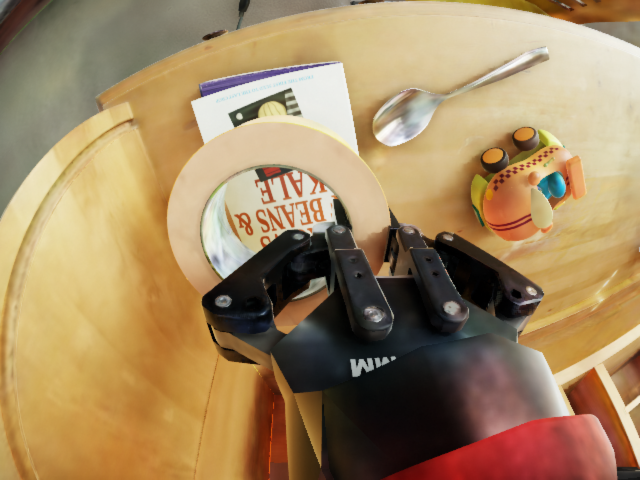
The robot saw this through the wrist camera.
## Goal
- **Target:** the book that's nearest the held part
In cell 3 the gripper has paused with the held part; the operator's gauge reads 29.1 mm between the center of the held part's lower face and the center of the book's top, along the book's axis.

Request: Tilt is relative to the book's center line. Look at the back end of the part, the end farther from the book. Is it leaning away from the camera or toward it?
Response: Toward it
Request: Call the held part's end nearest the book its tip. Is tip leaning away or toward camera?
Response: away
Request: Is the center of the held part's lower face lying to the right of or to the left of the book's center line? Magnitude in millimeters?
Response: 7.2 mm left
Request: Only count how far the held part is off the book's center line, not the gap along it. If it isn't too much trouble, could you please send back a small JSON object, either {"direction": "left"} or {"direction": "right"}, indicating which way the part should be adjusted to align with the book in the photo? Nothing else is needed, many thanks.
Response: {"direction": "right"}
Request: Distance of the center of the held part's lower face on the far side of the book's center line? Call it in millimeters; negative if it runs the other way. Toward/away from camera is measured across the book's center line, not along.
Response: -3.6
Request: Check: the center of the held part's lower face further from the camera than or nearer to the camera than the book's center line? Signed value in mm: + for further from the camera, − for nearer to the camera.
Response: -3.6
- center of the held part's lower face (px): (281, 208)
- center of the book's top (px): (293, 196)
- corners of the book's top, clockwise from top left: (189, 101), (343, 60), (375, 273), (263, 292)
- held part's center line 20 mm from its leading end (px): (278, 220)
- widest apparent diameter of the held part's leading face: 177 px
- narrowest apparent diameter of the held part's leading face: 166 px
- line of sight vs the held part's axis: 22°
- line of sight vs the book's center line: 25°
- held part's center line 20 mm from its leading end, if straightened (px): (278, 223)
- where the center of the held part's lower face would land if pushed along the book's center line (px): (284, 190)
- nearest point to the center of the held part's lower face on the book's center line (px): (291, 214)
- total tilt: 5°
